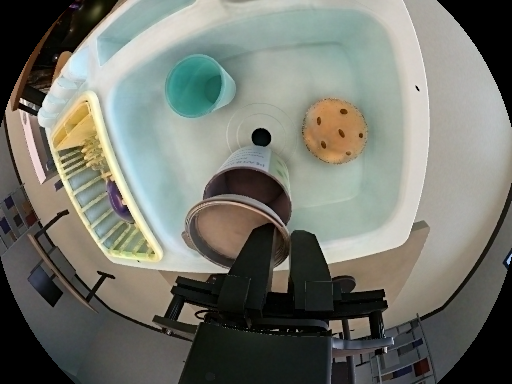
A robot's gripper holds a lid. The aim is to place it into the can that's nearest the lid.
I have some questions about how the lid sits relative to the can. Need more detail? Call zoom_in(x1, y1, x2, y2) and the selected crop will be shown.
zoom_in(140, 140, 330, 330)
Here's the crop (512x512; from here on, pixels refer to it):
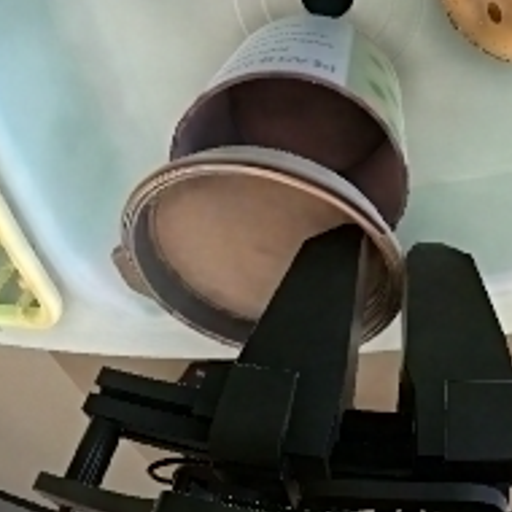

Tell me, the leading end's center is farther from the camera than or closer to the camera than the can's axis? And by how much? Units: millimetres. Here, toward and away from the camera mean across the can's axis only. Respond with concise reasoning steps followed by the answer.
Leading end at [265, 250], can at [284, 187]
Gap along the axis ≈ 18.6 mm
Pushed straight in, it lands at [279, 203]
Its miss has a component of 17.6 px farther from the camera
Scale that way ≈ 3.13 px/mm
Offset = 17.6 / 3.13 = 5.6 mm
Answer: farther, 5.6 mm

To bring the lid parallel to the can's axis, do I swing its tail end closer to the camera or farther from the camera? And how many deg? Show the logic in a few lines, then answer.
If it were straight, the lid would be seen about 43° from end-on
It's seen about 49° from end-on
Its tail end leans 49 - 43 = 6° farther from the camera, so its leading end points closer to the camera
Answer: closer, 6°

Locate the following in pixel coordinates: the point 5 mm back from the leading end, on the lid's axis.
[260, 265]

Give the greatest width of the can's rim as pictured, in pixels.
230 px

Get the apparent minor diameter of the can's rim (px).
190 px

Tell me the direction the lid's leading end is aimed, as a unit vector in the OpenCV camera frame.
[0.16, -0.55, 0.82]

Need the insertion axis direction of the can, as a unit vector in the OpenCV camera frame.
[0.12, -0.47, 0.88]
